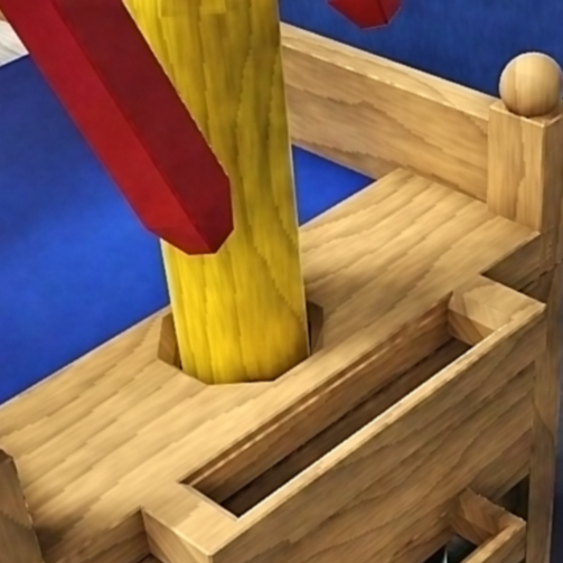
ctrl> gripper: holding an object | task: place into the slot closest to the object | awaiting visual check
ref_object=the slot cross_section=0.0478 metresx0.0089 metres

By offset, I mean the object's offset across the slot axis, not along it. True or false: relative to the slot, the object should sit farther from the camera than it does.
True
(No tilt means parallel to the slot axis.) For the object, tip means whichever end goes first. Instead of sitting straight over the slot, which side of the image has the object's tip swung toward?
Right
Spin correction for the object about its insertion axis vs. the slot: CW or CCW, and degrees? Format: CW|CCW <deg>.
CW 13.9
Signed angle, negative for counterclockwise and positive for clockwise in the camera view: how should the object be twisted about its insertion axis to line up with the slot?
13.9°
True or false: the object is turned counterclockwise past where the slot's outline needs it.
True
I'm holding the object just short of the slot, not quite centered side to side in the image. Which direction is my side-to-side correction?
Rightward.
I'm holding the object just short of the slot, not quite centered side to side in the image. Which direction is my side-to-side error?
Leftward.
